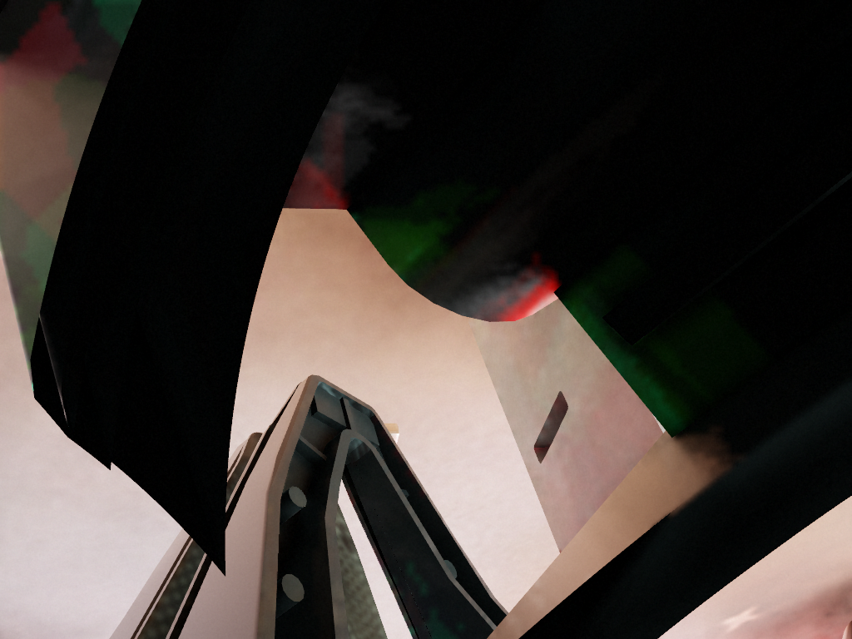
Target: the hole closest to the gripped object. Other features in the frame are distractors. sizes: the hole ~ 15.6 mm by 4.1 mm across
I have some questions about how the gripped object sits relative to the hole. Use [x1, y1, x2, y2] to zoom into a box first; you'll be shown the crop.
[340, 260, 620, 540]
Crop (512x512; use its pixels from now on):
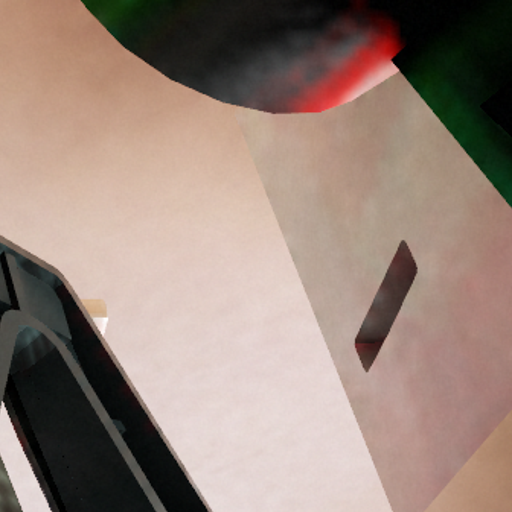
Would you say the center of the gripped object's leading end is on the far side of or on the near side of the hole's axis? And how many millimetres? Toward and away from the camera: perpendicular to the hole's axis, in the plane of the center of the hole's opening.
Near side, 0.7 mm
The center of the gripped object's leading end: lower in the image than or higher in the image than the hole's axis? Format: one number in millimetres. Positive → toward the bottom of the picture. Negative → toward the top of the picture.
-0.5
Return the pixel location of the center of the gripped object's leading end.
(105, 318)
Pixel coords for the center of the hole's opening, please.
(384, 308)
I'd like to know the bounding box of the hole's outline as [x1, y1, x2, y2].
[354, 243, 417, 368]
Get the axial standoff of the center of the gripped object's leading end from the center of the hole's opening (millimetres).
27.5 mm
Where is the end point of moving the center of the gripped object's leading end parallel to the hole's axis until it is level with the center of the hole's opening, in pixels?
(387, 302)
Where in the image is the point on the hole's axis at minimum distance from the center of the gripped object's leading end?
(103, 324)
